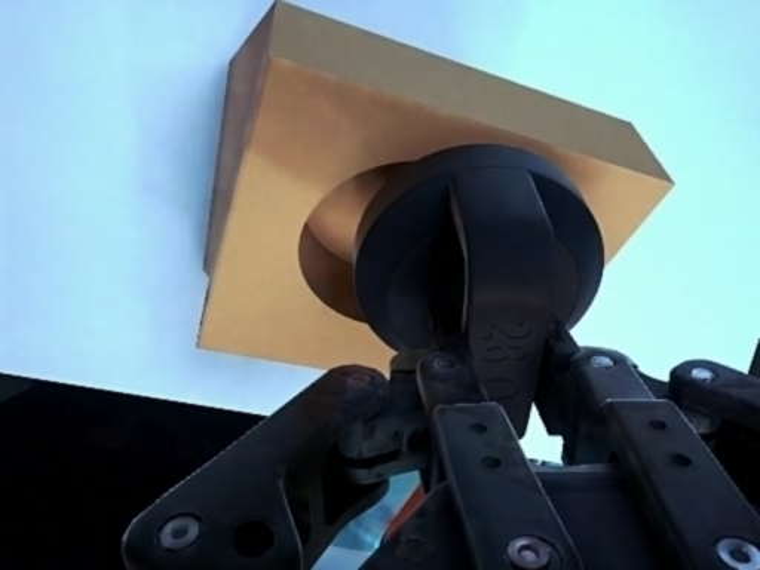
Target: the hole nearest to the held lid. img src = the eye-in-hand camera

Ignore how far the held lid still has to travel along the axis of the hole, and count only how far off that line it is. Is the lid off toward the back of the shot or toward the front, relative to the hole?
Toward the front
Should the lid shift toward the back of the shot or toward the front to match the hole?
Toward the back
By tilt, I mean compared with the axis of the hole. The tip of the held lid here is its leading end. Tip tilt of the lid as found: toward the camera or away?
As found, the tip is tilted 8° away from the camera.
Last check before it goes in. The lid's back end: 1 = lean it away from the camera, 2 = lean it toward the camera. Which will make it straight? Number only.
1
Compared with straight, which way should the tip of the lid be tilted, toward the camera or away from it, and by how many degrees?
Toward the camera, 8°
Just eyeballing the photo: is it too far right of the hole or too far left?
It's too far right.
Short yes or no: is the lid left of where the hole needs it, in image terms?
No
